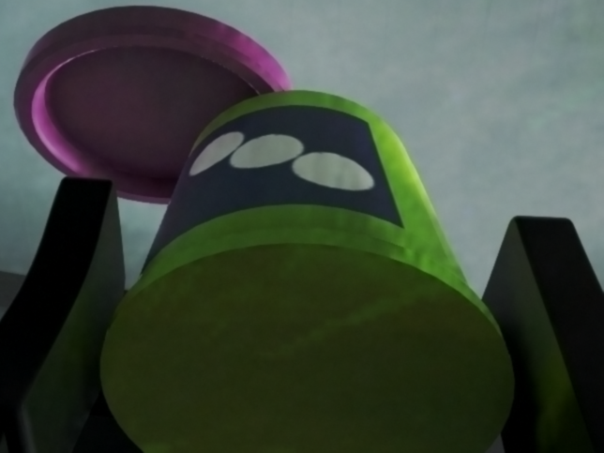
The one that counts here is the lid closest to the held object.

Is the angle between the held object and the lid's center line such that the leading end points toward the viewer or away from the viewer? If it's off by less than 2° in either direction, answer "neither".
Away
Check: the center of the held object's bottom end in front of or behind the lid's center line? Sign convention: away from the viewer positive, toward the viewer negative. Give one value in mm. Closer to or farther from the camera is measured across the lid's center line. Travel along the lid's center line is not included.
-2.9
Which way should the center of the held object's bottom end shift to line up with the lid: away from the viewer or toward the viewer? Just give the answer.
Away
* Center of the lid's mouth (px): (154, 132)
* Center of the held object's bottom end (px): (297, 181)
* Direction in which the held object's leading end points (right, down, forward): [0.09, -0.54, 0.83]
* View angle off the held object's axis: 33°
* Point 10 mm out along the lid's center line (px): (145, 178)
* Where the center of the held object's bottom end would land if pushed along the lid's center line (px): (299, 140)
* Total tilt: 21°
